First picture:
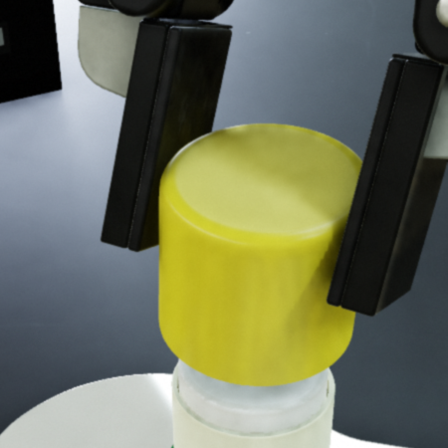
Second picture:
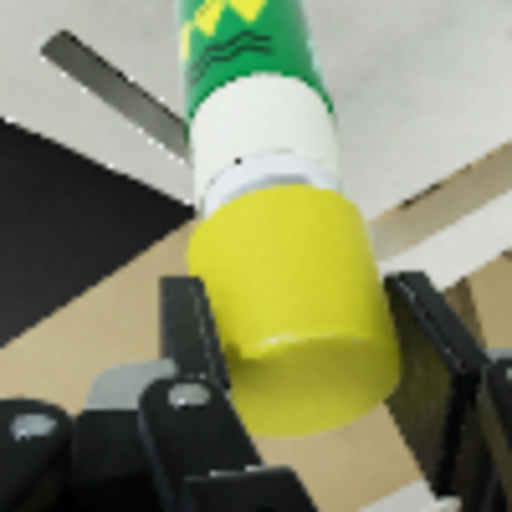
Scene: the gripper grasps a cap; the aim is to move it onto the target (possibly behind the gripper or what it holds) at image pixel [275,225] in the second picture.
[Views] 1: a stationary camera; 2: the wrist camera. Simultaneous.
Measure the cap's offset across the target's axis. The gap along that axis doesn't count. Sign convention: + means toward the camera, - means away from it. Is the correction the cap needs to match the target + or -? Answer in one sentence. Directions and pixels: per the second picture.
The correction is -.
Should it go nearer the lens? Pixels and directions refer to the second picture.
No
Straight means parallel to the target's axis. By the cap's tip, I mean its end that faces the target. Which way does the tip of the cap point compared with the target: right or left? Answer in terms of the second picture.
Left
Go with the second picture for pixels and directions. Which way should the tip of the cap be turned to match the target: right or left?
Right
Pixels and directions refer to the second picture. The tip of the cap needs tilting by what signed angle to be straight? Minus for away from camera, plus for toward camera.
-4°
